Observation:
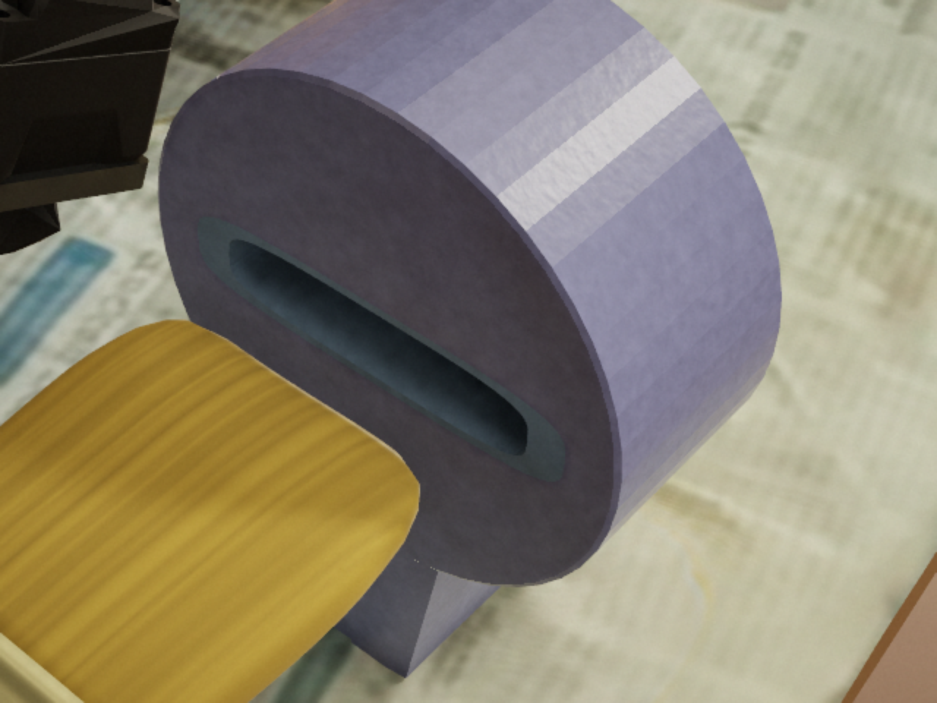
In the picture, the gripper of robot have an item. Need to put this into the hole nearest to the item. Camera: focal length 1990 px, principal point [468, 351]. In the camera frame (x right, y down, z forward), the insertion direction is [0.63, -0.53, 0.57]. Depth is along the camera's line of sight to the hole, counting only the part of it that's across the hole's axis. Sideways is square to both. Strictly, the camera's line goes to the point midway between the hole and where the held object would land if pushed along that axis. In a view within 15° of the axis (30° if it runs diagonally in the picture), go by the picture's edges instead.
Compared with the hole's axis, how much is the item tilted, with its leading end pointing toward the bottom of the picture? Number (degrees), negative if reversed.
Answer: -1
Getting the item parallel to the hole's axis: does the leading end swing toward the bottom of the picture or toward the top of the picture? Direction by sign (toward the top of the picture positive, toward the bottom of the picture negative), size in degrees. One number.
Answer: -1
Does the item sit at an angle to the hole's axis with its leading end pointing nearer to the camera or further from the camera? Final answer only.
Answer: nearer
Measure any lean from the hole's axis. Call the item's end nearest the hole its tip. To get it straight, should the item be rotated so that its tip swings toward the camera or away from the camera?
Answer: Away from the camera
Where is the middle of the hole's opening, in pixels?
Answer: [372, 344]
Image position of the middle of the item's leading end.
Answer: [309, 395]
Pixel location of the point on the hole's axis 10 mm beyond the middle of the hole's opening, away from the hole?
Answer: [328, 379]
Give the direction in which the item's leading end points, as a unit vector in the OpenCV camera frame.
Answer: [0.65, -0.57, 0.50]
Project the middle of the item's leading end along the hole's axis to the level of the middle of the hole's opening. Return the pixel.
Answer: [371, 344]
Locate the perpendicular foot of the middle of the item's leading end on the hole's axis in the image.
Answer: [309, 394]
